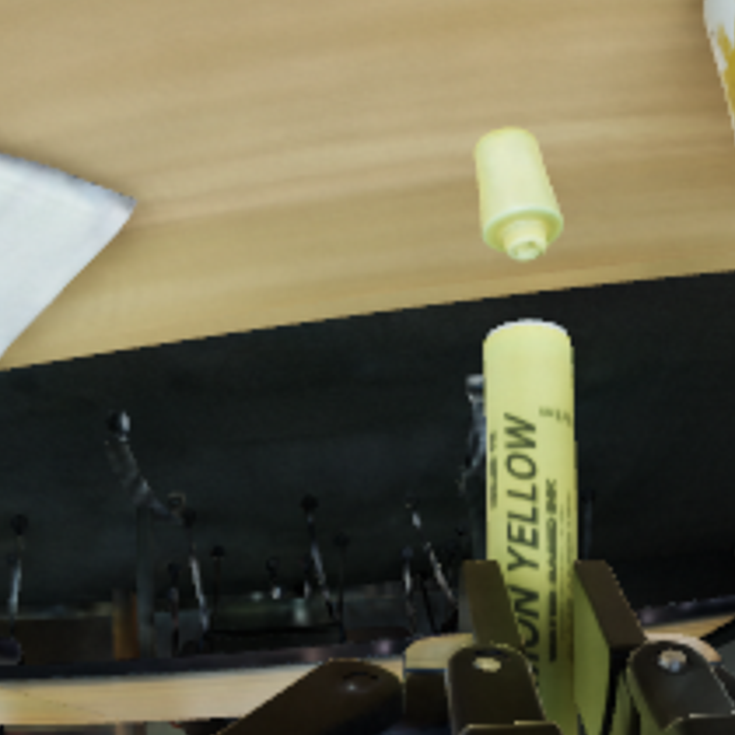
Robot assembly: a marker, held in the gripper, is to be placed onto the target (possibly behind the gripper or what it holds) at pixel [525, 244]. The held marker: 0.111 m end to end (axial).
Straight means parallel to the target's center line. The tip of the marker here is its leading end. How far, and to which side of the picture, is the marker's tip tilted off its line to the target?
7° to the right

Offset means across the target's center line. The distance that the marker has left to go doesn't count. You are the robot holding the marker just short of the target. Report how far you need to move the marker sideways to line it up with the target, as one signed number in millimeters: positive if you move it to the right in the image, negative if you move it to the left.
+3.6 mm

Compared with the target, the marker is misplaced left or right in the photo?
Left
